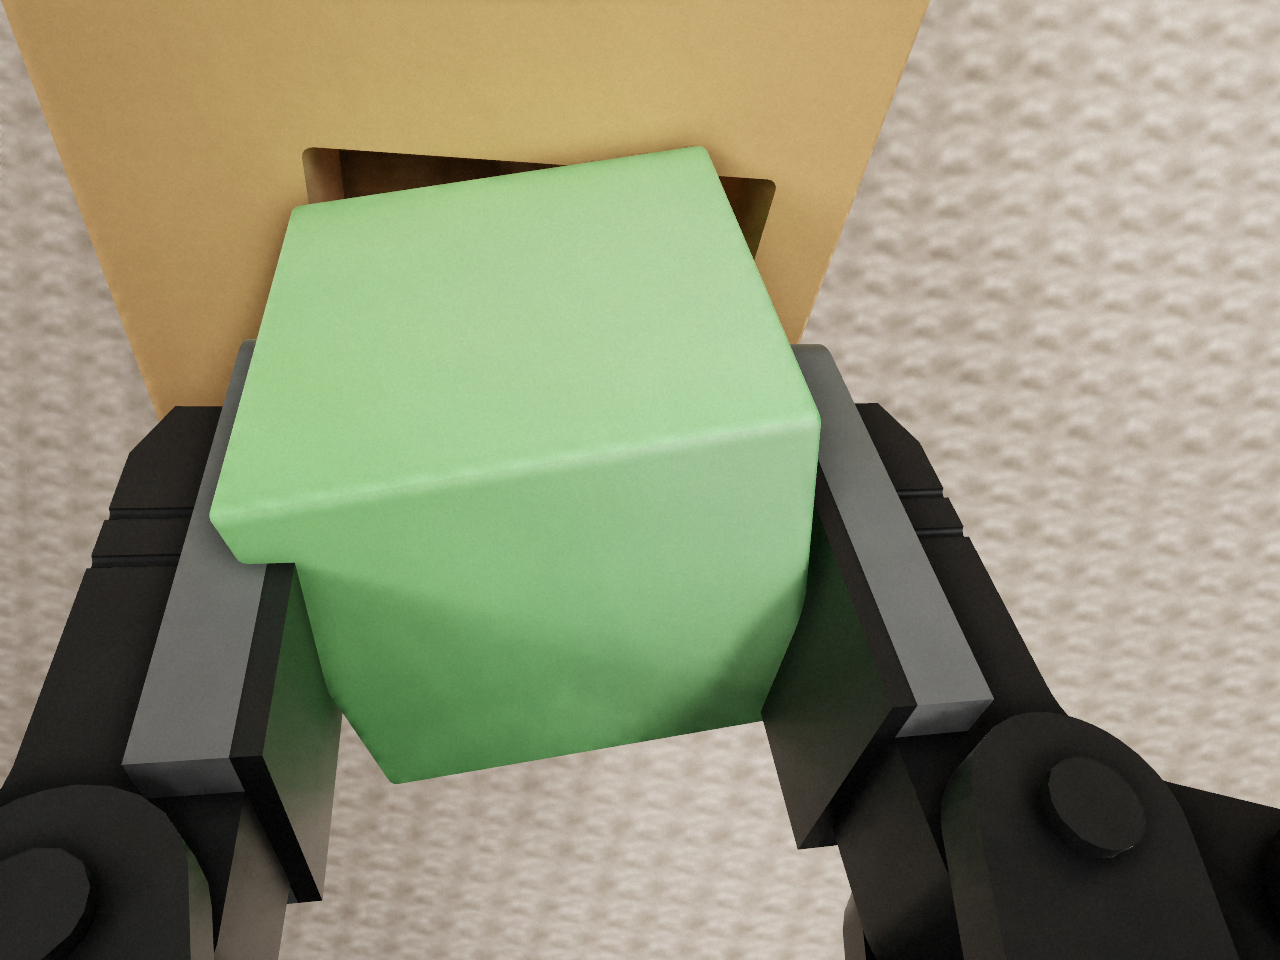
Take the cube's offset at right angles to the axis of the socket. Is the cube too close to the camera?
Yes.
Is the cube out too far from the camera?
No
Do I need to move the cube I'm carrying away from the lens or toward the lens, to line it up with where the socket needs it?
I need to move it away from the lens.
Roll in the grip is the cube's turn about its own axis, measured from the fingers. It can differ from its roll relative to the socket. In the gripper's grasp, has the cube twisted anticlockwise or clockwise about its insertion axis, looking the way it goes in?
Anticlockwise
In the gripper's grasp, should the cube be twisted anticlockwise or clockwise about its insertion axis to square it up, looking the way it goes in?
Clockwise
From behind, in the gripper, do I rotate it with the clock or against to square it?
with
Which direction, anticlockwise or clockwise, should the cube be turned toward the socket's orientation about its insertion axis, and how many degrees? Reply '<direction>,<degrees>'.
clockwise,13
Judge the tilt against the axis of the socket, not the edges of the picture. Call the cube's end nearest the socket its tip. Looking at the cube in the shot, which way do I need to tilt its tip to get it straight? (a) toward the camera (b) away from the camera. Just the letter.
a
